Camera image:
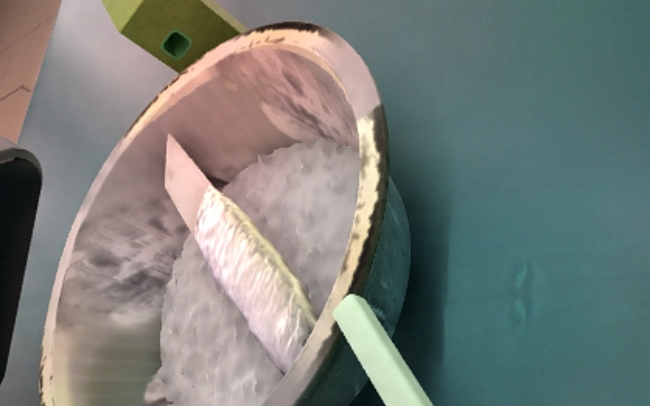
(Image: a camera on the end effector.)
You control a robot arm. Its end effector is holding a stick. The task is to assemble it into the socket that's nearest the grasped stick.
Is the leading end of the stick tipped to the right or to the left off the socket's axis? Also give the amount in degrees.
0°

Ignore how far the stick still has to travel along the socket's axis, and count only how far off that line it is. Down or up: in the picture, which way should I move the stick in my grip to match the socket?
down

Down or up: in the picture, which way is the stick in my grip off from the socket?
up

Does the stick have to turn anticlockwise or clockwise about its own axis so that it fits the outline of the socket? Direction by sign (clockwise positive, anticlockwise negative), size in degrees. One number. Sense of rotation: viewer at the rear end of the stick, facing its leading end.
1

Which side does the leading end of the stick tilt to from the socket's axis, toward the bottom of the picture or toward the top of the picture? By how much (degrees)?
0°

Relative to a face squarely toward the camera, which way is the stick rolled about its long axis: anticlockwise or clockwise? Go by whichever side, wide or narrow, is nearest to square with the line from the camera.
Anticlockwise

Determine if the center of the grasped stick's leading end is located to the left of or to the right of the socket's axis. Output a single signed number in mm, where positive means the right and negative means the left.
-2.2
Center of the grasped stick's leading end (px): [348, 306]
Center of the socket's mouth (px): [176, 44]
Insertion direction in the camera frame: [-0.48, -0.64, 0.61]
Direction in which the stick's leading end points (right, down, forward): [-0.48, -0.64, 0.61]
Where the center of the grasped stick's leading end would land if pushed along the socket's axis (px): [165, 29]
